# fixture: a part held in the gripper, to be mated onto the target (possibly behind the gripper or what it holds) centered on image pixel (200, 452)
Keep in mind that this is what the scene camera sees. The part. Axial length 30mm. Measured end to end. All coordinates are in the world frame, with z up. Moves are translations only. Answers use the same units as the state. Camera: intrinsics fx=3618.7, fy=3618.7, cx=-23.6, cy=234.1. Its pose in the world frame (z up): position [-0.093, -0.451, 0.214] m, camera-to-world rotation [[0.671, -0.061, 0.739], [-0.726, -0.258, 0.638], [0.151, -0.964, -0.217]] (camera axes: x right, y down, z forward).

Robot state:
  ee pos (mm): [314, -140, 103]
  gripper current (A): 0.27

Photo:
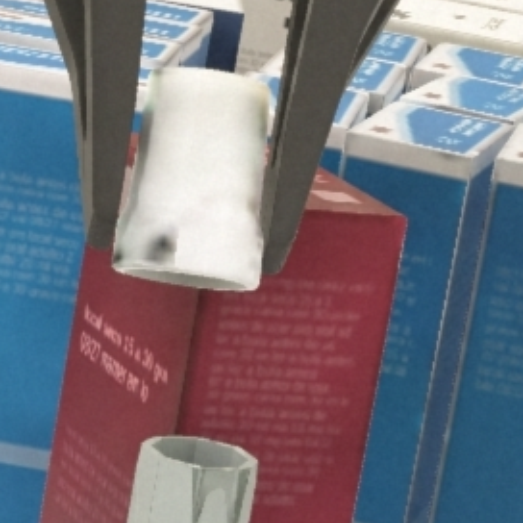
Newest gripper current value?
0.27 A
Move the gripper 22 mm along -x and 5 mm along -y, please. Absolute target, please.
[292, -145, 103]
